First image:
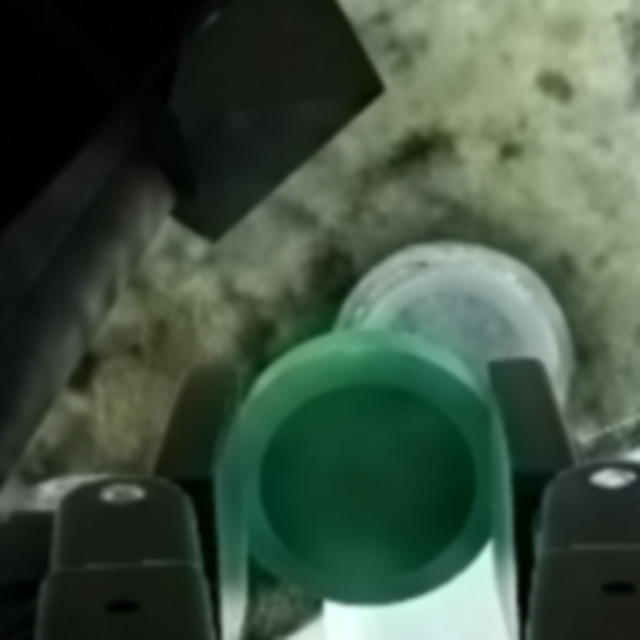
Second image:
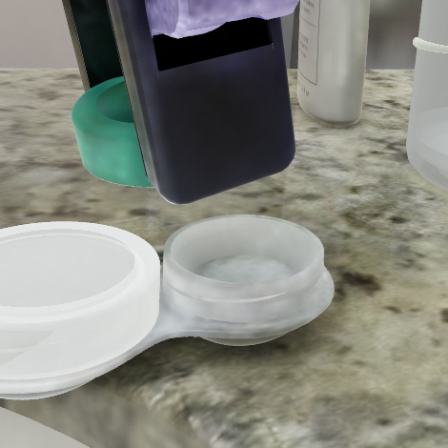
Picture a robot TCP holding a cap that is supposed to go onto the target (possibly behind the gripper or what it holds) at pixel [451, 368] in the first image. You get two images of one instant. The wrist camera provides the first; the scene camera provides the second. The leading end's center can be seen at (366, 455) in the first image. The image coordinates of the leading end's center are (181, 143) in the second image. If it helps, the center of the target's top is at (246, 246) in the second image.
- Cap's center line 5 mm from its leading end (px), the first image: (367, 471)
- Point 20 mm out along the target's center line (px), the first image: (458, 388)
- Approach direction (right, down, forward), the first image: [0.03, 0.17, 0.98]
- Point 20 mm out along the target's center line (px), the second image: (253, 137)
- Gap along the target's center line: 16.0 mm
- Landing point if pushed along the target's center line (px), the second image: (178, 228)
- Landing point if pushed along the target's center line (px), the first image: (368, 434)
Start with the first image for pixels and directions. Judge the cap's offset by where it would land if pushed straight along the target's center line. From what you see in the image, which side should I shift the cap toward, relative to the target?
The right
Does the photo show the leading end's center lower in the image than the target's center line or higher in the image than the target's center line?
Lower
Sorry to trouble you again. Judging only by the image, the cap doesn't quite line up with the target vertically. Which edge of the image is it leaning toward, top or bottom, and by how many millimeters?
Bottom, 8.3 mm
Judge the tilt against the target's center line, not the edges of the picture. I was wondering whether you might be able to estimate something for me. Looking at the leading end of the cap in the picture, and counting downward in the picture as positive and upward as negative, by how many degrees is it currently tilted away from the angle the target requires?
-11°
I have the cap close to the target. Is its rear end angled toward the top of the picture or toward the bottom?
Bottom
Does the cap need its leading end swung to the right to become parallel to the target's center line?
Yes
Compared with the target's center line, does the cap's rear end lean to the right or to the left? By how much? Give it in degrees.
Right, 2 deg
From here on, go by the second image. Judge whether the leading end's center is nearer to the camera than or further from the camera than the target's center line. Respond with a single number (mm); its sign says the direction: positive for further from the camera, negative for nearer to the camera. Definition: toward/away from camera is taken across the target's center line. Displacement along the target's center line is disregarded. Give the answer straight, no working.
6.4
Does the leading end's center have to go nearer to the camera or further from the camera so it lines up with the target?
Nearer
